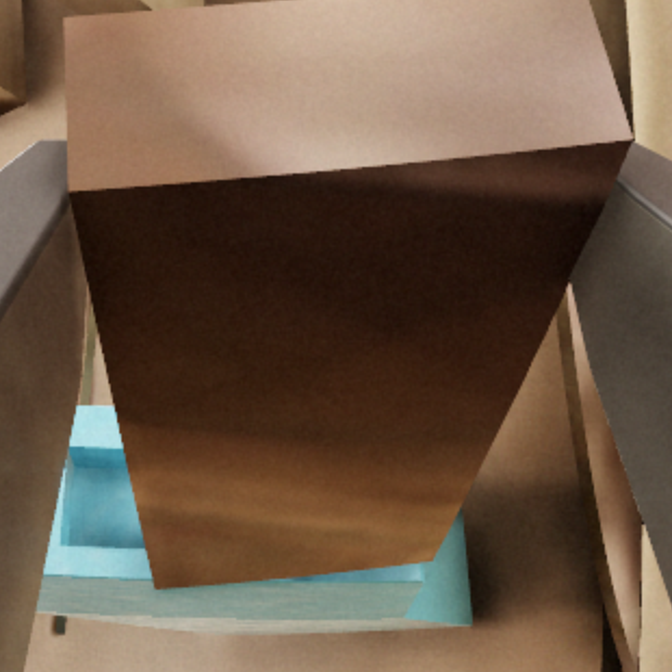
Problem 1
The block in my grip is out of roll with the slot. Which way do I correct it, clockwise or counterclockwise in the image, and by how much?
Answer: Clockwise, by 6°.

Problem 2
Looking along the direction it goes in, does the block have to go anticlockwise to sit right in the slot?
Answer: No

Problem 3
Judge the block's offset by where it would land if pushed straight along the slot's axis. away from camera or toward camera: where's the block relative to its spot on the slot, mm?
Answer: toward camera, 5.7 mm

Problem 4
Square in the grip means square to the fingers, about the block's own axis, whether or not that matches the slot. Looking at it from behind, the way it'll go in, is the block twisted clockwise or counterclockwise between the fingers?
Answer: counterclockwise

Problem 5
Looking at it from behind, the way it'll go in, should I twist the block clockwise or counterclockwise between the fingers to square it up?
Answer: clockwise

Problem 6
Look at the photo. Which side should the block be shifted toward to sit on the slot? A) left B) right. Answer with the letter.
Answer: A

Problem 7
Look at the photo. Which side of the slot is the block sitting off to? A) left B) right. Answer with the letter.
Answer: B

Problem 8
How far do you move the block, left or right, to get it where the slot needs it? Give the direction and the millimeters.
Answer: 14.0 mm left
